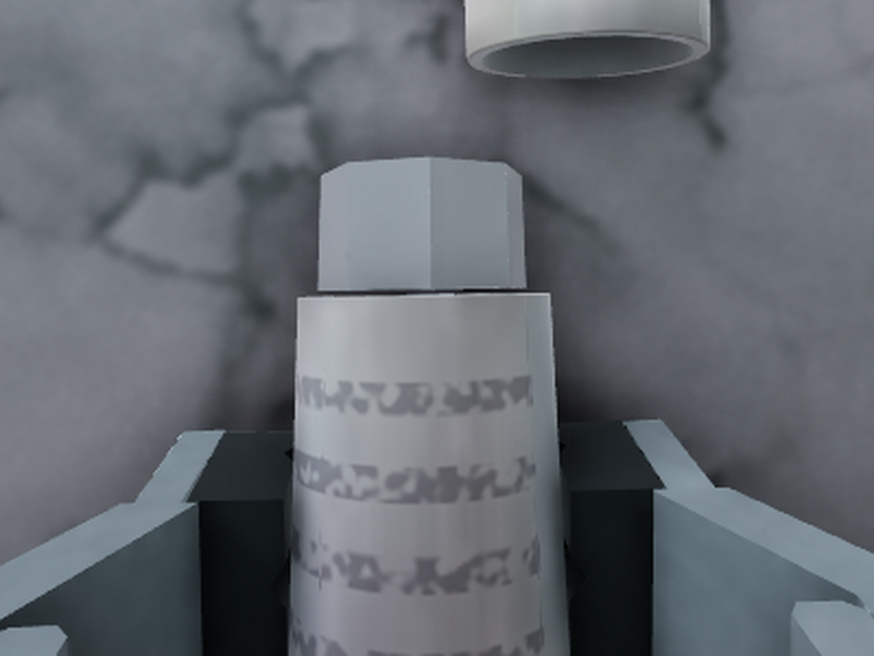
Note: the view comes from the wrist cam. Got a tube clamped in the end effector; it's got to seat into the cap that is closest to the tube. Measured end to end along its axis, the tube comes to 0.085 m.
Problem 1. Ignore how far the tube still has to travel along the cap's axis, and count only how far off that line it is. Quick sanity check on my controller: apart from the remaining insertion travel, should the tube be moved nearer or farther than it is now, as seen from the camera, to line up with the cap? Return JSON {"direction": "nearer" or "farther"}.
{"direction": "farther"}

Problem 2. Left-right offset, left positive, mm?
20 mm

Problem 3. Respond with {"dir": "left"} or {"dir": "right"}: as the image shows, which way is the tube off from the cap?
{"dir": "left"}

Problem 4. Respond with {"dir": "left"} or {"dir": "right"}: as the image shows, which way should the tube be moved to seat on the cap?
{"dir": "right"}

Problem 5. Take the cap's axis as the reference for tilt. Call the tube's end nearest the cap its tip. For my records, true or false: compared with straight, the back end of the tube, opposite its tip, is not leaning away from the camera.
True
